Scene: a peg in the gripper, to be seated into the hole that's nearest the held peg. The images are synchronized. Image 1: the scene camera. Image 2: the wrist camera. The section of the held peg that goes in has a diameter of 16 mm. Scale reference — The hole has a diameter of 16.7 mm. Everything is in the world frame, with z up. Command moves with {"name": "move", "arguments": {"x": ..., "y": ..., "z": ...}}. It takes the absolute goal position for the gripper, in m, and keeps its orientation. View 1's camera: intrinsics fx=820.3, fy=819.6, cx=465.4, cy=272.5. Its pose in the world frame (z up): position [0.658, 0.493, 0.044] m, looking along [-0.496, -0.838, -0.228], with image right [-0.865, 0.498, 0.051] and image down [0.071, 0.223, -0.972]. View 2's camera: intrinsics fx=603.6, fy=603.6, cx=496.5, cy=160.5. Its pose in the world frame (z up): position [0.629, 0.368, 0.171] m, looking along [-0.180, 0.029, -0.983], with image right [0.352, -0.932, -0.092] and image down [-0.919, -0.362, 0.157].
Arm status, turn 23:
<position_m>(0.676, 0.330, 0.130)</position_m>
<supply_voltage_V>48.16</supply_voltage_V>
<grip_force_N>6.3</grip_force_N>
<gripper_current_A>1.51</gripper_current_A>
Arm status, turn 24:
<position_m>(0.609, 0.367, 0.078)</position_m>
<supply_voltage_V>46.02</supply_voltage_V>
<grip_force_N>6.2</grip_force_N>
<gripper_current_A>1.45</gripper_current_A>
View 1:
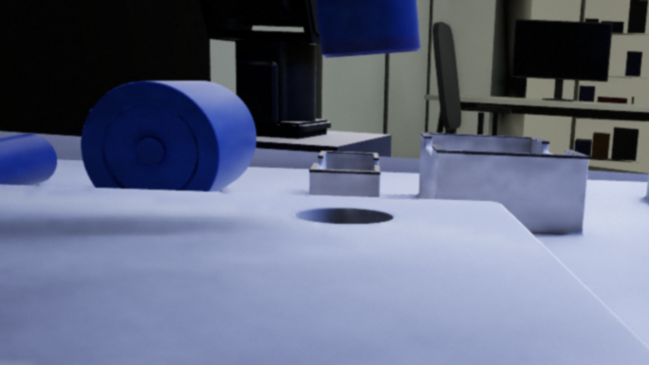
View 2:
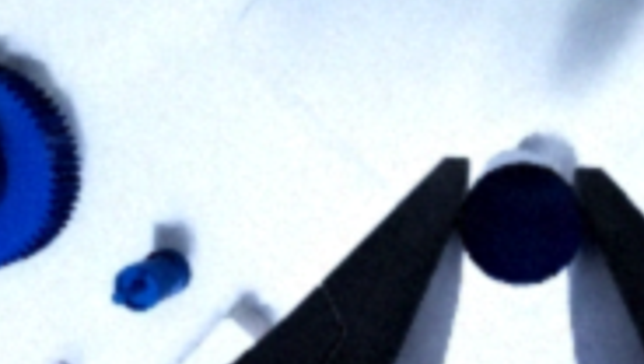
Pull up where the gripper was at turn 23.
(0.676, 0.330, 0.130)

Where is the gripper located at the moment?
(0.609, 0.367, 0.078)

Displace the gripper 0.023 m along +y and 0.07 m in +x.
{"name": "move", "arguments": {"x": 0.679, "y": 0.390, "z": 0.078}}
